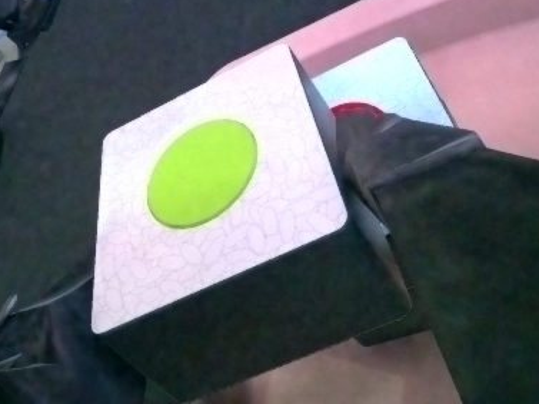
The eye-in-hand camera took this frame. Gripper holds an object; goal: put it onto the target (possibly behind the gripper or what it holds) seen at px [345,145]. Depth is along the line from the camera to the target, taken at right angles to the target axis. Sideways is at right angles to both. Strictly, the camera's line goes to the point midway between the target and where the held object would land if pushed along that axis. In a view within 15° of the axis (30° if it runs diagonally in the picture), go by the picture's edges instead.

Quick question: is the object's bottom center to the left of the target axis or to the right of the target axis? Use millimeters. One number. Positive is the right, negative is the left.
-22
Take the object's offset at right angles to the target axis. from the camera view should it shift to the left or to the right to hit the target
to the right
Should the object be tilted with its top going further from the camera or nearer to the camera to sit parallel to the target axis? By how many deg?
7° nearer
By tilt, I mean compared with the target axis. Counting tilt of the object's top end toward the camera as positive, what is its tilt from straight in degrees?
-7°
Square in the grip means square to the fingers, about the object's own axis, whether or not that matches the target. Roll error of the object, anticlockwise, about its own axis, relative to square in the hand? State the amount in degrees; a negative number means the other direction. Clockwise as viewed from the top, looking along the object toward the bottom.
1
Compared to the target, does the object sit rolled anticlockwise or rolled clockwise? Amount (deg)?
2° anticlockwise
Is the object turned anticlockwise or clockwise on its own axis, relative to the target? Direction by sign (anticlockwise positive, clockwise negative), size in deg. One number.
2
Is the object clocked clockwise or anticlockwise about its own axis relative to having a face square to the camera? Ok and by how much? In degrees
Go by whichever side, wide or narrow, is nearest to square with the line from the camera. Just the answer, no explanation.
24° clockwise
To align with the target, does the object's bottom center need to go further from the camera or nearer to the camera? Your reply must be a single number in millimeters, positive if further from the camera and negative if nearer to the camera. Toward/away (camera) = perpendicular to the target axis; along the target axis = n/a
10
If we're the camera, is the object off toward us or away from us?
toward us
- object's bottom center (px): [267, 249]
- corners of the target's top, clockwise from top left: [240, 111], [403, 31], [493, 192], [278, 278]
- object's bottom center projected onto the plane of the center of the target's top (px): [293, 271]
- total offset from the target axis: 24 mm
